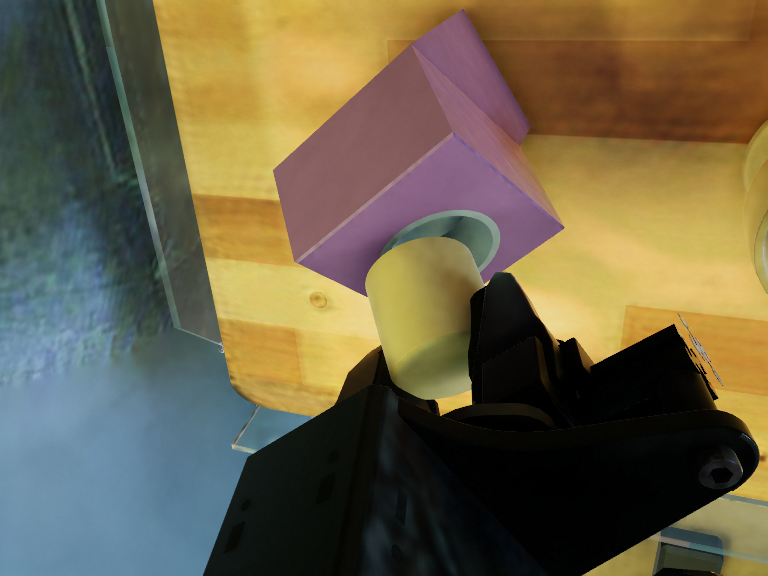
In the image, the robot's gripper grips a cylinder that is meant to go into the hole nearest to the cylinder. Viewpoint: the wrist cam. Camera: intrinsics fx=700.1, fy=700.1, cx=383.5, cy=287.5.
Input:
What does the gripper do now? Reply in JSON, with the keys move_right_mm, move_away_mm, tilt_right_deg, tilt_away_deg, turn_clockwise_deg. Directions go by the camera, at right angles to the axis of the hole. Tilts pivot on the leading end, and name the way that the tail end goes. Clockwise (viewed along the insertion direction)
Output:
{"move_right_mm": 6.6, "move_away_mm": 2.0, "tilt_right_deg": 1, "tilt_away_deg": 1, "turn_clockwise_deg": 0}
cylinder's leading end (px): x=419, y=275
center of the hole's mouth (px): x=439, y=255
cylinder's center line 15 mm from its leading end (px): x=435, y=321
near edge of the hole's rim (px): x=427, y=221
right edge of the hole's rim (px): x=492, y=235
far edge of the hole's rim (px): x=449, y=285
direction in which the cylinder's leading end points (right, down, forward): [-0.23, -0.77, 0.60]
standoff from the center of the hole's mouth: 5.0 mm
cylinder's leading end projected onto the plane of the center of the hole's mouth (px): x=414, y=260
